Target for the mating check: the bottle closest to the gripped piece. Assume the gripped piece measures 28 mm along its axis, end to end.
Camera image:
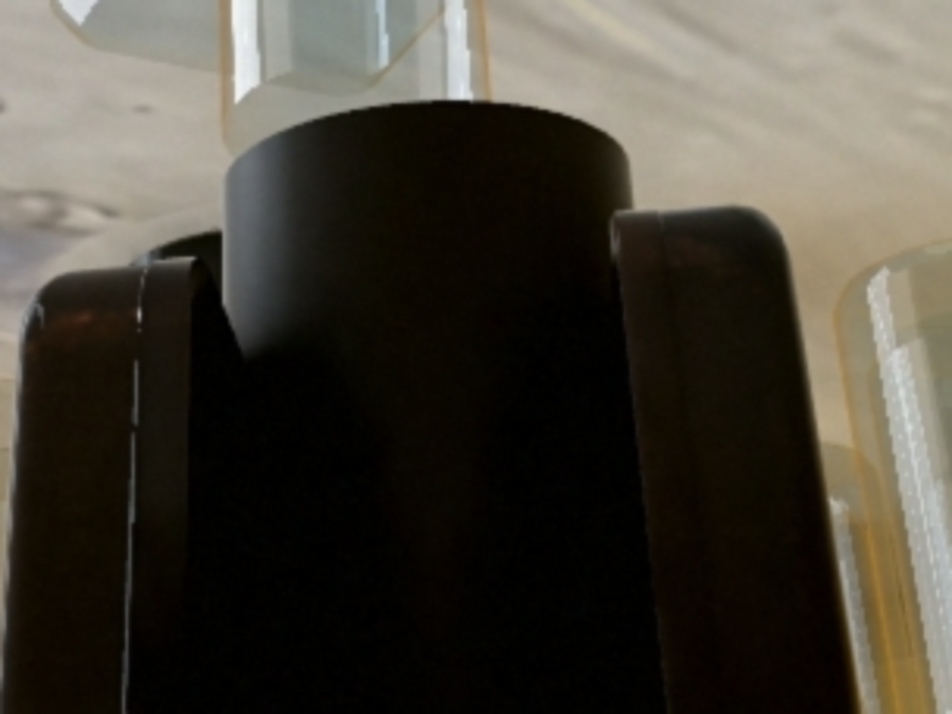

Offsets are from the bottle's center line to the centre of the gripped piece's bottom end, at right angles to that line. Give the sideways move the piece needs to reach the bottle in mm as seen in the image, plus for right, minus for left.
-3.1 mm

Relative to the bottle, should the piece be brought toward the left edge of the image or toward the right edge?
It should be brought toward the left edge.

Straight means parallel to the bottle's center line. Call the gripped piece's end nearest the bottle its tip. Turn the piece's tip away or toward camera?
away

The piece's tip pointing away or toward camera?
toward

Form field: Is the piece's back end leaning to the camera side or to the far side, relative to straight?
The back end leans 5° to the far side.

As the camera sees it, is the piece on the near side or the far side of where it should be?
the far side
